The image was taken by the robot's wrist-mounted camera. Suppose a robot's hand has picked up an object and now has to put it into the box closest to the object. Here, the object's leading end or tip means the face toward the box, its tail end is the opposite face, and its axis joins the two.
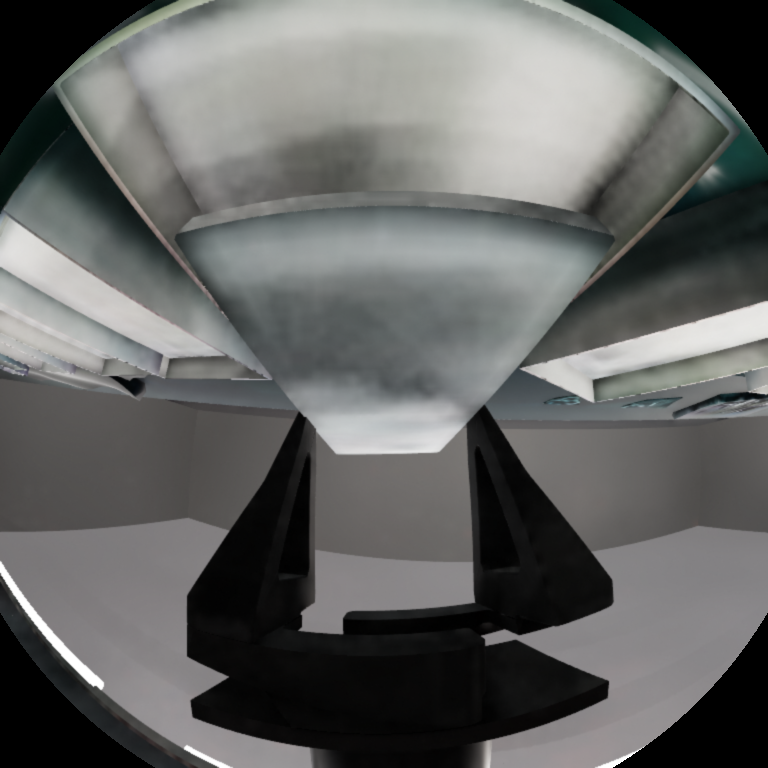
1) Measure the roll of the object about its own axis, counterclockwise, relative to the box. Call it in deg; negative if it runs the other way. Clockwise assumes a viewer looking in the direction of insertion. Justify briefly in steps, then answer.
Across its leading end, its midline runs from (305, 403) to (476, 399)
Matched to the box, that would run from (304, 401) to (474, 401)
So it's rolled about 3° counterclockwise
Answer: 3
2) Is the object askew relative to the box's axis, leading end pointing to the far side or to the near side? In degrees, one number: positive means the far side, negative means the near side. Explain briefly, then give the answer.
If it were straight, the object would be seen about 79° from end-on
It's seen about 71° from end-on
Its tail end leans 79 - 71 = 8° to the near side, so its leading end points to the far side
Answer: 8
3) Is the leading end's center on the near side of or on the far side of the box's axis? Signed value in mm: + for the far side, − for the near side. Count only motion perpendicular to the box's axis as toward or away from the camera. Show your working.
Leading end at (391, 401), box at (377, 309)
Gap along the axis ≈ 25.5 mm
Pushed straight in, it lands at (395, 333)
Its miss has a component of 22.5 px to the far side
Scale that way ≈ 1.28 px/mm
Offset = 22.5 / 1.28 = 17.6 mm
Answer: 17.6
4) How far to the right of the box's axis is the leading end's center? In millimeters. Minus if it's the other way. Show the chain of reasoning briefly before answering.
Leading end at (391, 401), box at (377, 309)
Gap along the axis ≈ 25.5 mm
Pushed straight in, it lands at (395, 333)
Its miss has a component of 19.7 px right
Scale that way ≈ 2.93 px/mm
Offset = 19.7 / 2.93 = 6.7 mm
Answer: 6.7
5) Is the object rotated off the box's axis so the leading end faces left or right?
left
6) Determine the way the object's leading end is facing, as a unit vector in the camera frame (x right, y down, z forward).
[-0.02, -0.92, 0.38]
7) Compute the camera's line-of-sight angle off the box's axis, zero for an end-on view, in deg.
62°
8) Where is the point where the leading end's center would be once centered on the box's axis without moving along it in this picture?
(370, 388)
